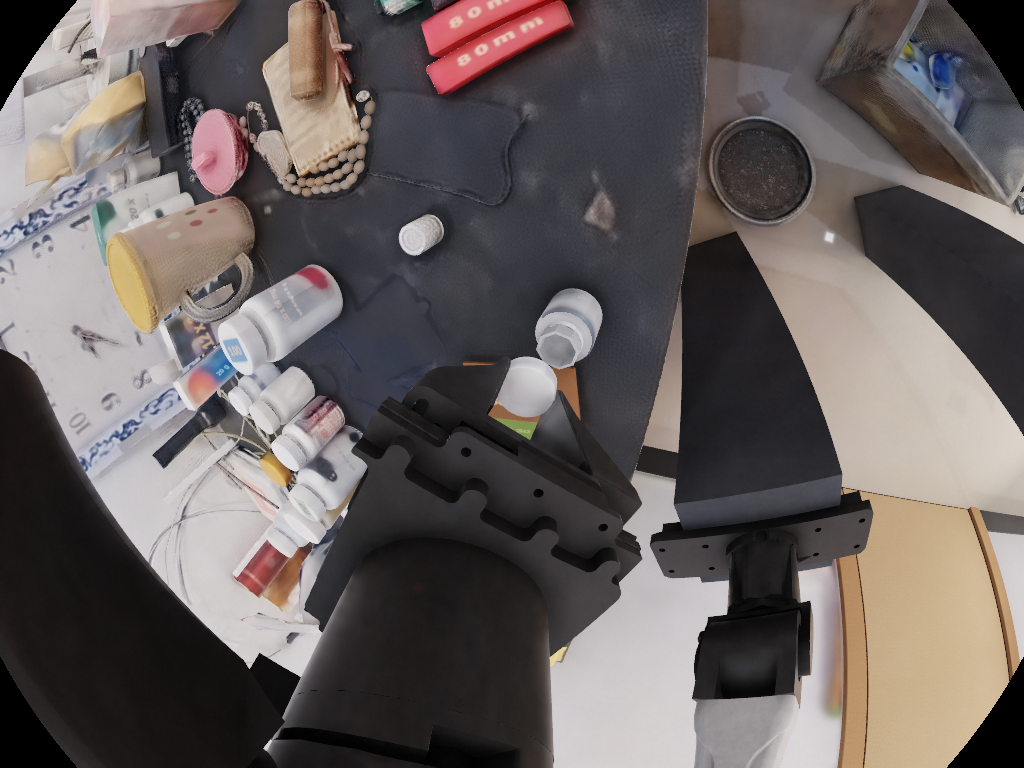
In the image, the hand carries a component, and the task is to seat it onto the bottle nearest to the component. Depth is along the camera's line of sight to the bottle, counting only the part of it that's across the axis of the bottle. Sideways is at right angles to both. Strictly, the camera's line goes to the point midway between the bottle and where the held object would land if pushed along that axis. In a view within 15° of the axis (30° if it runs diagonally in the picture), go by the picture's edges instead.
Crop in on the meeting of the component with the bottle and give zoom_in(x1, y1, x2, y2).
zoom_in(460, 290, 590, 420)
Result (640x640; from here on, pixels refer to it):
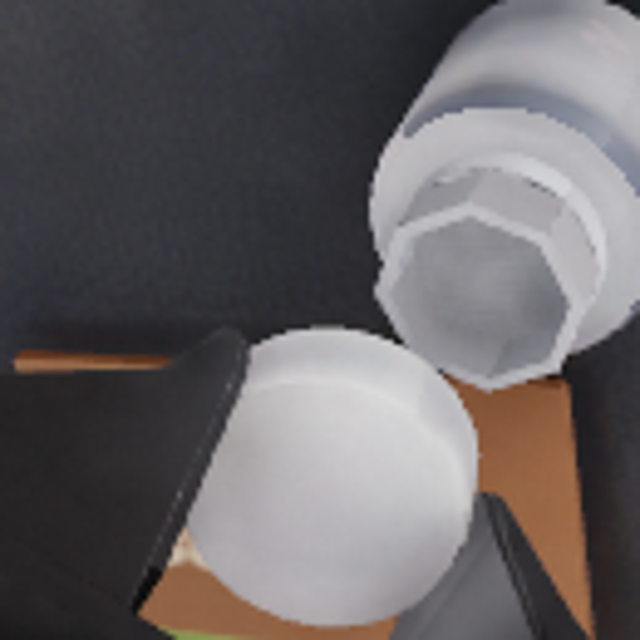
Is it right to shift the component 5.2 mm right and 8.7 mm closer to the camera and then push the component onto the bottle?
No. Tilt the component's rear end 7 degrees left and 9 degrees farther from the camera, pivoting on its leading end. Then make that move, and guide it straight on.
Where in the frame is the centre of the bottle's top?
(478, 299)
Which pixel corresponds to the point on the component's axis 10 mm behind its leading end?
(322, 503)
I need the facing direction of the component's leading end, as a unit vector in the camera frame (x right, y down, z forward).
[0.18, -0.51, 0.84]
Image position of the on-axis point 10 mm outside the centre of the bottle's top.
(451, 352)
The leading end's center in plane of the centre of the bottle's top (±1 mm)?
no
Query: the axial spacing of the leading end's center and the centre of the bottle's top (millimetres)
20.2 mm
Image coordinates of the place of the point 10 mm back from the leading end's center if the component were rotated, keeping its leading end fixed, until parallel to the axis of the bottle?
(303, 509)
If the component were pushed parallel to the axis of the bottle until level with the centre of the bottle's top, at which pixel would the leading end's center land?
(401, 336)
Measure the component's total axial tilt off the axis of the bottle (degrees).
12 degrees
